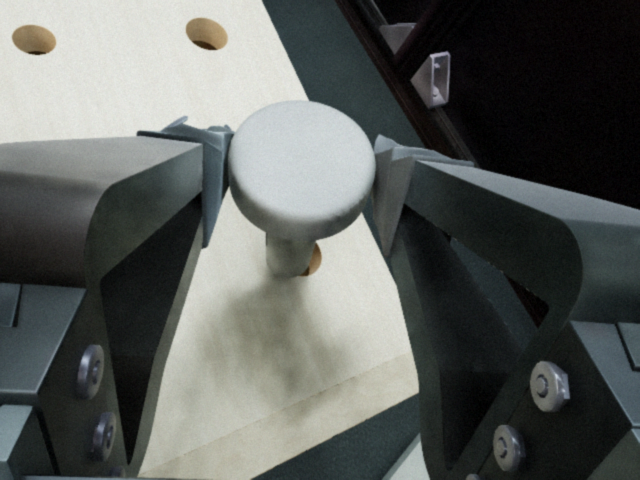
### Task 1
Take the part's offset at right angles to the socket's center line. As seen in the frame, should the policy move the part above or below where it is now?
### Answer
Above
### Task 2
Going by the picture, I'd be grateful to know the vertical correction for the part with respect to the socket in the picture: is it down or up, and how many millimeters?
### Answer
Up, 3 mm
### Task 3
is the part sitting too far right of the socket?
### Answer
no
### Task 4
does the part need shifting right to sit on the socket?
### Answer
yes
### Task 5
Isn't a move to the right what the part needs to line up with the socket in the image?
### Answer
Yes
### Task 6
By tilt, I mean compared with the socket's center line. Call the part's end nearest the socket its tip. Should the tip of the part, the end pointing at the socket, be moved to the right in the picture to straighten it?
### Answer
No
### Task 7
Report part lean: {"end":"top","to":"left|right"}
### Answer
{"end":"top","to":"left"}
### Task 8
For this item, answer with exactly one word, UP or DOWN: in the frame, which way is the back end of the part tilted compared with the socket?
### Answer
UP
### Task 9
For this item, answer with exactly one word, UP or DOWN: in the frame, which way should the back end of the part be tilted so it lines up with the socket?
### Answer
DOWN
